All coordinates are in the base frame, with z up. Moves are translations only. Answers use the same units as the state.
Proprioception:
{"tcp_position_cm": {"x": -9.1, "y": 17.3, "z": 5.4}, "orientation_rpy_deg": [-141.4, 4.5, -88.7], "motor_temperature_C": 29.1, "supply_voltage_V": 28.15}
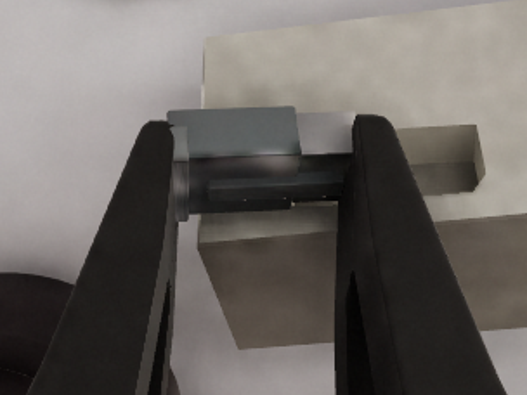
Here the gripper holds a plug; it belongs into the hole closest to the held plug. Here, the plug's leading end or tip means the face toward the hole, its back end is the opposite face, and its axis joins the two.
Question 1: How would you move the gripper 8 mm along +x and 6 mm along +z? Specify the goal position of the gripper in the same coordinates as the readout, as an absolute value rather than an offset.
{"x": -8.3, "y": 17.3, "z": 6.0}
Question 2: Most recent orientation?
[-141.4, 4.5, -88.7]
